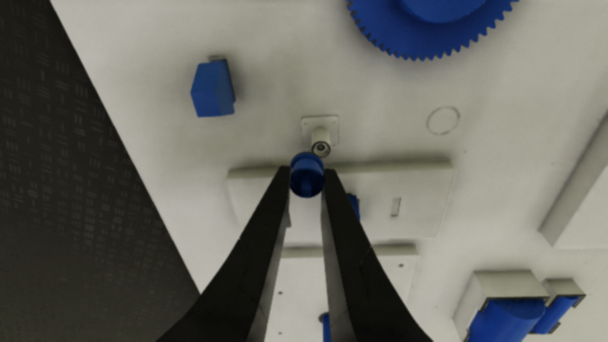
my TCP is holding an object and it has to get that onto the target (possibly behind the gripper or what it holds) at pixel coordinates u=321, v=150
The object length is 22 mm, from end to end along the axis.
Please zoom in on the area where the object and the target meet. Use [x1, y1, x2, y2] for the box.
[230, 110, 360, 240]
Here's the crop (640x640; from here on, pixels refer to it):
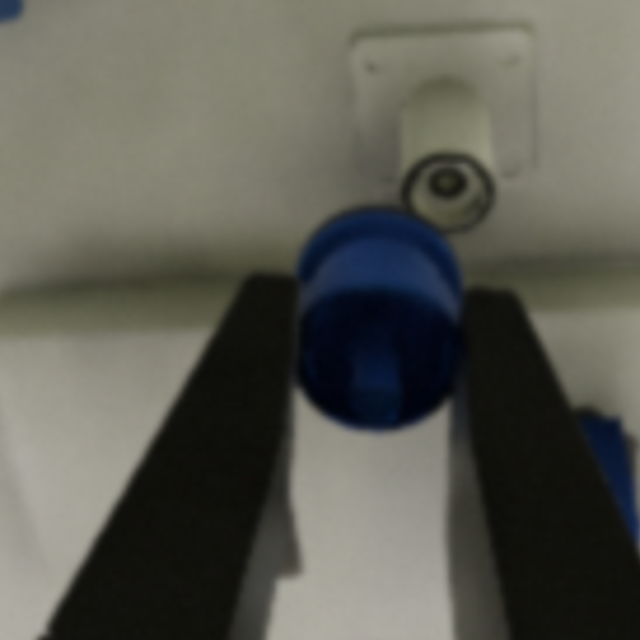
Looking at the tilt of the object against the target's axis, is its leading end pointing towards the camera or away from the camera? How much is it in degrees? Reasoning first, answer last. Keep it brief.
Leading end at [377, 280]
20 mm back along its center line: [376, 391]
If it were straight, that would be at [372, 431]
The difference has a component of 36.9 px towards the camera
At about 10.13 px/mm, that's 36.9 / 10.13 = 3.6 mm
Its tail end leans asin(3.6 / 20) = 10° that way, so its leading end points away from the camera
Final answer: 10° away
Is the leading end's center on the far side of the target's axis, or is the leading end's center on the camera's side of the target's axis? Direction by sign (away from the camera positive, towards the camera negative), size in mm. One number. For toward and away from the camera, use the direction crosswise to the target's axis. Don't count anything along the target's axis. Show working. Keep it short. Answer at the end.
Leading end at [377, 280], target at [448, 195]
Gap along the axis ≈ 6.8 mm
Pushed straight on, it lands at [379, 237]
Its miss has a component of 41.6 px away from the camera
Scale that way ≈ 9.33 px/mm
Offset = 41.6 / 9.33 = 4.5 mm
Final answer: 4.5
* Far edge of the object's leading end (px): [379, 354]
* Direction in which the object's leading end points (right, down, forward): [0.01, -0.43, 0.90]
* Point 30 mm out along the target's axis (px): [457, 414]
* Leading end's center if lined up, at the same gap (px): [450, 237]
